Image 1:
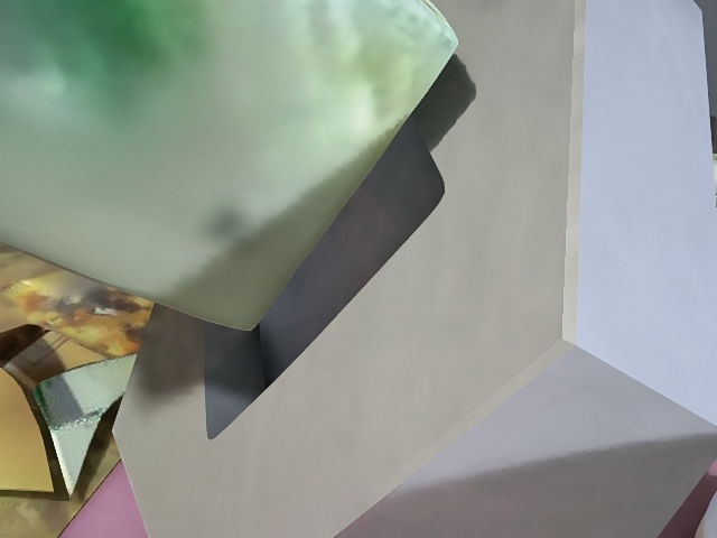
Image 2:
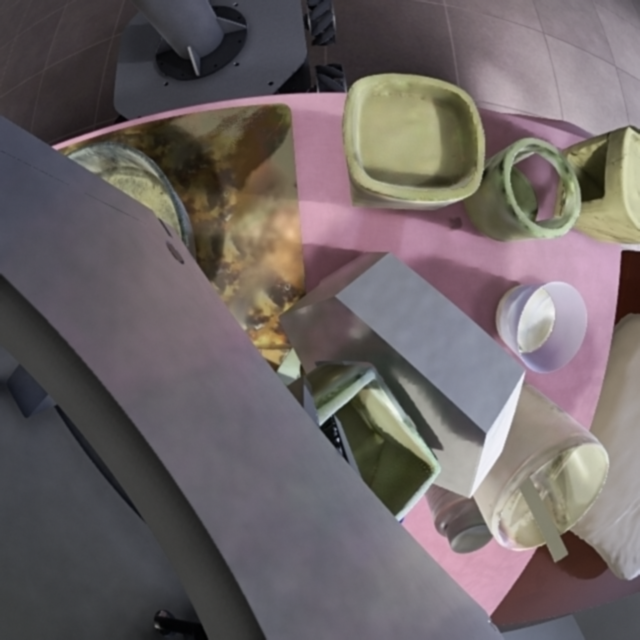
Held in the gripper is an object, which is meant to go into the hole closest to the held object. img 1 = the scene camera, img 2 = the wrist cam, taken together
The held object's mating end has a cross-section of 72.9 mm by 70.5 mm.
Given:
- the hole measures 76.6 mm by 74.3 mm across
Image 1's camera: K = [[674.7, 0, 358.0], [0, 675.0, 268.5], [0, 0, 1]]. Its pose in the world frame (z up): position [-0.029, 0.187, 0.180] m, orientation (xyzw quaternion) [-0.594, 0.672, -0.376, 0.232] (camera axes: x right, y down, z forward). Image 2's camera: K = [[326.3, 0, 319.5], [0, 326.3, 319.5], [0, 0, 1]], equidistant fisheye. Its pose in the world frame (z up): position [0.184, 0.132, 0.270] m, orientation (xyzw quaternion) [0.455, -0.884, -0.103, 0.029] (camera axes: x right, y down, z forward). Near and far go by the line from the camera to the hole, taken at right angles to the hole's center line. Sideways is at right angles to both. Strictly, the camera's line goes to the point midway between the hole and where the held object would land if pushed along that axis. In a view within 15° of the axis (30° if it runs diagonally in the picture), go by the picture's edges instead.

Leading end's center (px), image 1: (322, 124)
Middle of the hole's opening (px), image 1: (291, 218)
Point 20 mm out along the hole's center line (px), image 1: (214, 176)
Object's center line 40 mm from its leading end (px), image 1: (145, 22)
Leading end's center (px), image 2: (378, 412)
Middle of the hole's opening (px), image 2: (371, 409)
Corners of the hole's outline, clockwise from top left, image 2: (311, 359), (372, 361), (440, 463), (371, 438)
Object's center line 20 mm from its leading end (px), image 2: (350, 437)
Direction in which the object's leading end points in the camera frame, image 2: [0.75, -0.57, 0.33]
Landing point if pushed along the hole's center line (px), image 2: (384, 405)
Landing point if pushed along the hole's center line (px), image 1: (342, 137)
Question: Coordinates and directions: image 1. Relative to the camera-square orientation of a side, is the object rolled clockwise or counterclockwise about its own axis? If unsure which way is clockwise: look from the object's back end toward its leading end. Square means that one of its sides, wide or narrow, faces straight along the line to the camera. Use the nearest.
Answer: Clockwise
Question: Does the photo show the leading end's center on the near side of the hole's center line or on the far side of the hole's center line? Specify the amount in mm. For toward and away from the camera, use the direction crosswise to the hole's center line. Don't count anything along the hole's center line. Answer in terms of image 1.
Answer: Near side, 2 mm
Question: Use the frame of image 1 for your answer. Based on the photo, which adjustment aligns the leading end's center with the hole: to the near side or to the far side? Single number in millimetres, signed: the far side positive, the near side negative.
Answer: +2
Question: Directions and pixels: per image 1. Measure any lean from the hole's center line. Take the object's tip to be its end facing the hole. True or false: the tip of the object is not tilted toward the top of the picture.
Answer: False
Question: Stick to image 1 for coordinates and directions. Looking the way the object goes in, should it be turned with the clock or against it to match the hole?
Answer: With it
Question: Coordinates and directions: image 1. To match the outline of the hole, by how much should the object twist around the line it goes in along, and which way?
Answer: Clockwise, 3°.
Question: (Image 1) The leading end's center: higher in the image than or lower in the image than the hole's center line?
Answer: Higher
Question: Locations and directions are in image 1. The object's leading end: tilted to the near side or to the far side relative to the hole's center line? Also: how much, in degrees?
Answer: Near side, 3°
